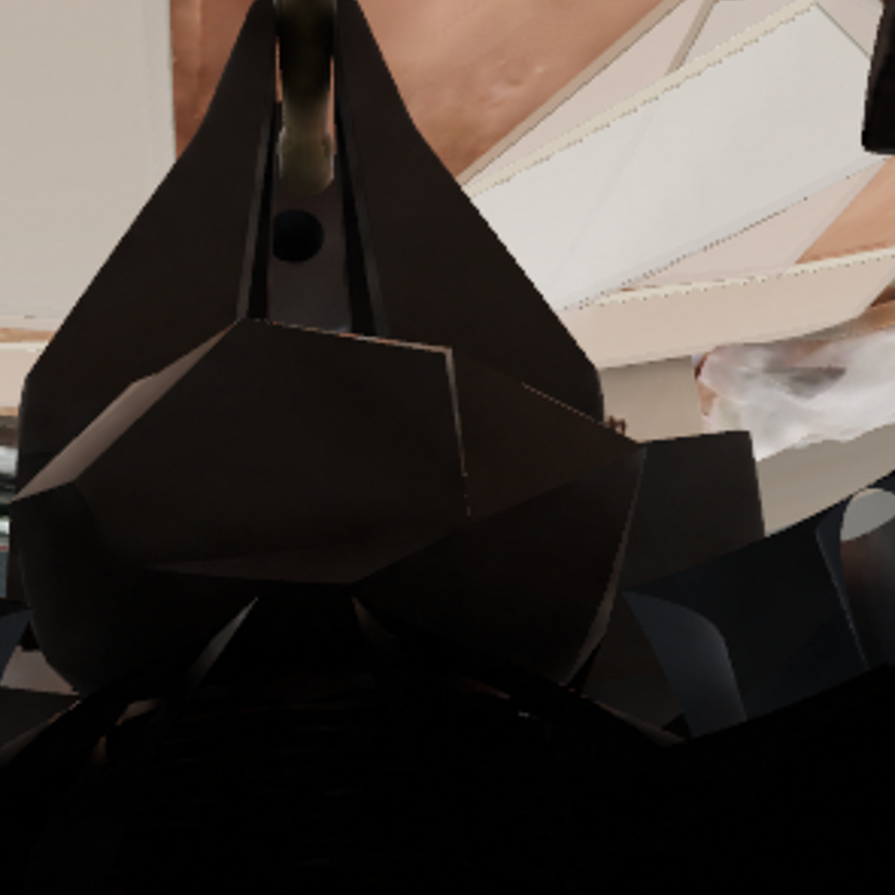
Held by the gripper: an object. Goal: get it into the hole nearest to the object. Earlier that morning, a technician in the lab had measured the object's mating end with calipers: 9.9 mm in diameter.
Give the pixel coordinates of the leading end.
x=306, y=175

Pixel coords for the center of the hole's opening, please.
x=294, y=235

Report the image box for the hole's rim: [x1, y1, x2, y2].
[264, 209, 324, 262]

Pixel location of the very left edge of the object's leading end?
x=279, y=175

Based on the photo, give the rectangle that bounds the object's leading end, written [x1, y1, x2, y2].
[279, 153, 333, 197]

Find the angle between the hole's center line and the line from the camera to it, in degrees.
27.0°

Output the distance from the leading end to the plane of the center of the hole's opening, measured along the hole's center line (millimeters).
20.0 mm

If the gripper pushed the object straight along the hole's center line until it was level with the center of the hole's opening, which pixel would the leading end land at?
x=305, y=224

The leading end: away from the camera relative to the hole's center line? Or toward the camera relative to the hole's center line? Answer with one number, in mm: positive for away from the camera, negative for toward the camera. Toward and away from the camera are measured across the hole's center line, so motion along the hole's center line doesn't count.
+2.6

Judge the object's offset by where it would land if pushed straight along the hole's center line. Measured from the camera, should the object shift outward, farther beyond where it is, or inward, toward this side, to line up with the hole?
Inward

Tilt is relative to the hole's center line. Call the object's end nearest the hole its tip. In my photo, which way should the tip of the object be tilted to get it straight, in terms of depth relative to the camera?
Away from the camera

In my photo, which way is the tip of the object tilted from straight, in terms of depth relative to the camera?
Toward the camera

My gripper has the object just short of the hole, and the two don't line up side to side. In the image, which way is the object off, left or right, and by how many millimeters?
Right, 2.3 mm

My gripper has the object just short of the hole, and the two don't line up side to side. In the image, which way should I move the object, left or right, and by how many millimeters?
Left, 2.3 mm

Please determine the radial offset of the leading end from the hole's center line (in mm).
3.5 mm
